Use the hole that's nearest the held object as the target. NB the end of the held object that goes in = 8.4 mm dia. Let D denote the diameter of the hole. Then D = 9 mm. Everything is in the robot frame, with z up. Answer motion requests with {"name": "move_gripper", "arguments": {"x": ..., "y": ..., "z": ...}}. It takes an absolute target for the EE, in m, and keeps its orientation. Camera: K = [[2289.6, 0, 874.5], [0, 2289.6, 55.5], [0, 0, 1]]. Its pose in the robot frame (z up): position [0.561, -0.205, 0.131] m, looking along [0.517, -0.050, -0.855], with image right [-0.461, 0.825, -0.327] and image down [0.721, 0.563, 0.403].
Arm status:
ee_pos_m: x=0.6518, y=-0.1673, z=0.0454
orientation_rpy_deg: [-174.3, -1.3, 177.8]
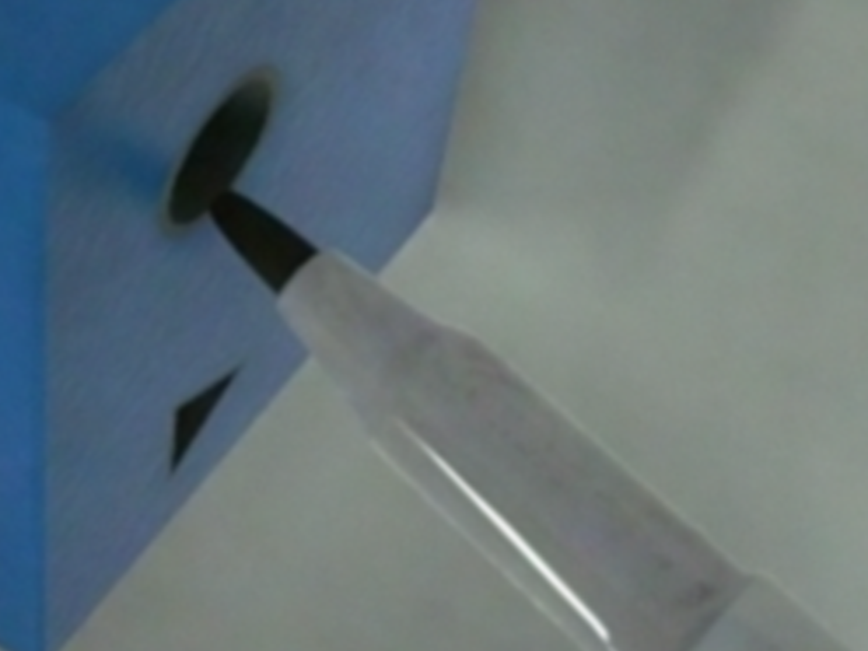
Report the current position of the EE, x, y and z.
x=0.6518, y=-0.1673, z=0.0454
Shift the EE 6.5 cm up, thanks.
{"name": "move_gripper", "arguments": {"x": 0.6518, "y": -0.1673, "z": 0.1104}}
